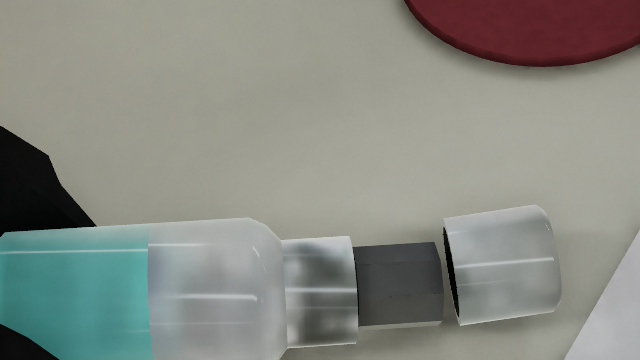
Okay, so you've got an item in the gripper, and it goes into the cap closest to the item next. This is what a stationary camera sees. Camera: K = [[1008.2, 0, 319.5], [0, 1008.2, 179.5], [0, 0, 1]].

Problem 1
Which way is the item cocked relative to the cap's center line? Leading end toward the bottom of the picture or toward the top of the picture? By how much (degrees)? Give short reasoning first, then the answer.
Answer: Leading end at [435, 283]
50 mm back along its center line: [221, 297]
If it were straight, that would be at [226, 315]
The difference has a component of 17.7 px toward the top of the picture
At about 4.3 px/mm, that's 17.7 / 4.3 = 4.1 mm
Its tail end leans asin(4.1 / 50) = 5° that way, so its leading end points toward the bottom of the picture
So: 5° down

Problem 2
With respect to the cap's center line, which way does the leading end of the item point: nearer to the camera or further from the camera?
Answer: further

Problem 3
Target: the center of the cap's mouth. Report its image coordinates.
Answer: [451, 271]

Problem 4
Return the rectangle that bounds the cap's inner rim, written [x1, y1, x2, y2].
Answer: [443, 226, 459, 317]

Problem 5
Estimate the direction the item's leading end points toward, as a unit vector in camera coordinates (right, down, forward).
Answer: [1.00, -0.06, 0.07]

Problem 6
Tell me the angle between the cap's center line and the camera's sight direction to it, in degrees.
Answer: 86

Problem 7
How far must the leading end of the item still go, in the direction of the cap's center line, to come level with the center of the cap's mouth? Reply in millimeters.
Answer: 3.8 mm

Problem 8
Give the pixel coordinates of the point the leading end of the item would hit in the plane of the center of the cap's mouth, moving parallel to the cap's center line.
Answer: [451, 281]
